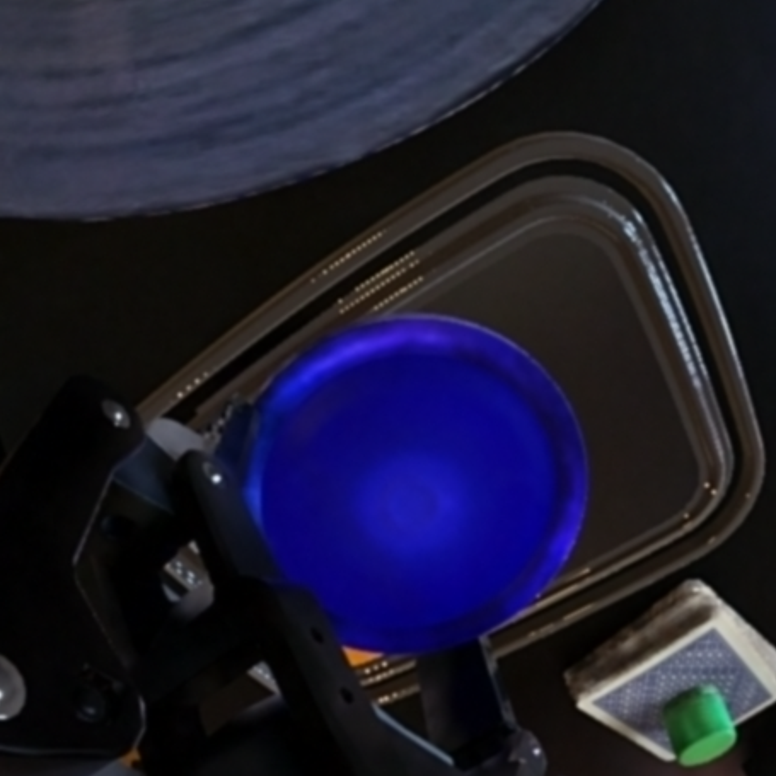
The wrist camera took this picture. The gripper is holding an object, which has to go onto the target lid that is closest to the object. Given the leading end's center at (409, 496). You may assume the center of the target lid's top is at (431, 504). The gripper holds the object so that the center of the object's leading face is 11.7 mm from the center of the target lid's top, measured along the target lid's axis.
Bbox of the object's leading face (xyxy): [227, 314, 579, 641]
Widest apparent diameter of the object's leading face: 355 px
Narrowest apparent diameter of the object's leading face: 324 px
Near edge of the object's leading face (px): (376, 316)
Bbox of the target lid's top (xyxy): [107, 184, 722, 690]
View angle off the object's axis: 25°
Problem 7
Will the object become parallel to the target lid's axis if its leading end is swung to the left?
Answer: No
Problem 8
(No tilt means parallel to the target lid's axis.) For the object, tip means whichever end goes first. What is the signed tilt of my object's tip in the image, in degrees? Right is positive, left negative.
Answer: -6°
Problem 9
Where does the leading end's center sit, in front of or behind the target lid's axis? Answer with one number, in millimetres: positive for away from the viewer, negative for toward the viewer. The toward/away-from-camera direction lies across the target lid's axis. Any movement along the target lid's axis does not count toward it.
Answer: -12.7
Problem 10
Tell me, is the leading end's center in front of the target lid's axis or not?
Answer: Yes
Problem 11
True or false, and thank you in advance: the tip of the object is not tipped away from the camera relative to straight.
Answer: False
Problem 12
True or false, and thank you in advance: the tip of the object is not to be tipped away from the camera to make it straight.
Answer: True
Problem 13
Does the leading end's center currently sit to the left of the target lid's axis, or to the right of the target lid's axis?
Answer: Left
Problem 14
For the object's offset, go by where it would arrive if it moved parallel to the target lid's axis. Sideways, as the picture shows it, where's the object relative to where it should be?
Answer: Too far left
